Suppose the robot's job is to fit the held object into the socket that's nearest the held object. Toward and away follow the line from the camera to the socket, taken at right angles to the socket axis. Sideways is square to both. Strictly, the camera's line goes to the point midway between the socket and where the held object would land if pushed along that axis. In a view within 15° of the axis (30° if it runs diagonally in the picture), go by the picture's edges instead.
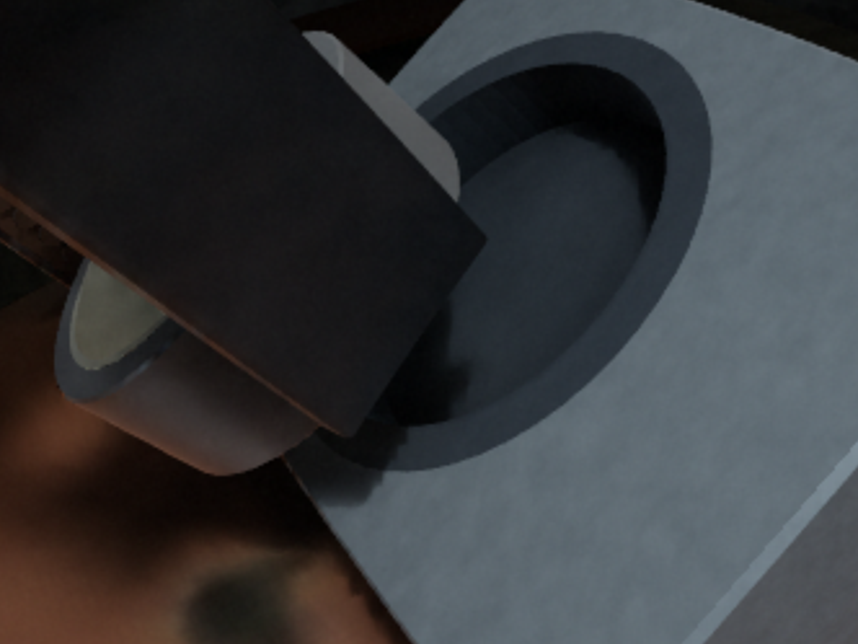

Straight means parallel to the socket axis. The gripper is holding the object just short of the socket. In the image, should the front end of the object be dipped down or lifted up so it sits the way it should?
up

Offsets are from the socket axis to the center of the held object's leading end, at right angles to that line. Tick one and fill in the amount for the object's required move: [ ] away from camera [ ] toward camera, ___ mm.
Toward camera, 10 mm

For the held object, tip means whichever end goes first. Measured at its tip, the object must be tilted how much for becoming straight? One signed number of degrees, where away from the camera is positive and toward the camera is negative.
+5°

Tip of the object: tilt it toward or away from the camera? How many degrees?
Away, 5°

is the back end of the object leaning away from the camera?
yes

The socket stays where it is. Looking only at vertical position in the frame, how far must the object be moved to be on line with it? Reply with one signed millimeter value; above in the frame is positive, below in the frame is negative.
+16 mm

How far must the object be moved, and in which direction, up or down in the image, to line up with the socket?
16 mm up
